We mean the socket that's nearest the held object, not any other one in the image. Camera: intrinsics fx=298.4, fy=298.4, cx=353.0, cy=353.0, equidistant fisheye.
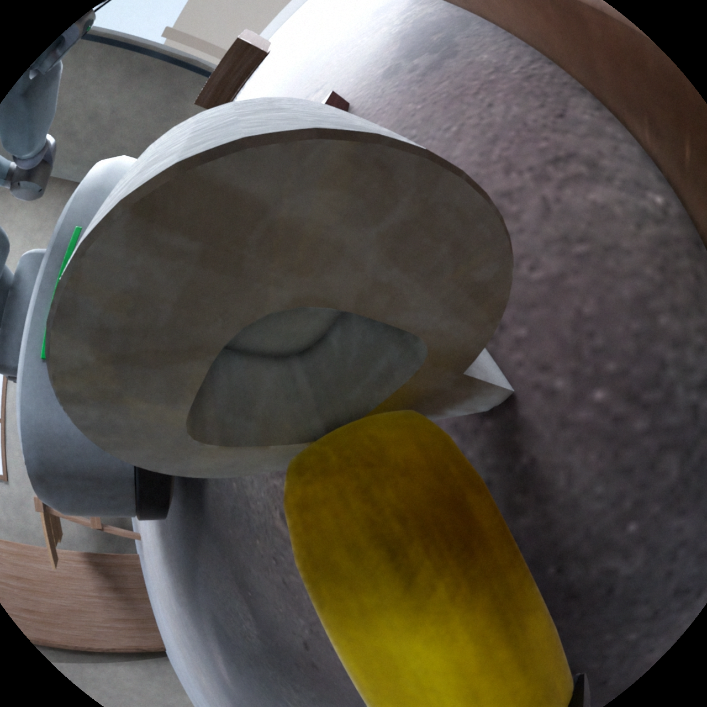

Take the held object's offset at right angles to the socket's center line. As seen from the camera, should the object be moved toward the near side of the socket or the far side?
near
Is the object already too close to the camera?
No
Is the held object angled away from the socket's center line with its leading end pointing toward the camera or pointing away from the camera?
Toward
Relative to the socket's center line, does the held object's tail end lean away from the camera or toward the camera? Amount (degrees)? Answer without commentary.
Away, 4°
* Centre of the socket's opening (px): [310, 399]
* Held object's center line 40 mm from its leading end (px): [440, 623]
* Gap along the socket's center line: 0.002 m
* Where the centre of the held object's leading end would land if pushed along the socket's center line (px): [347, 424]
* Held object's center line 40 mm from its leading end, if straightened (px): [440, 630]
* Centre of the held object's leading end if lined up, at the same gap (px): [315, 414]
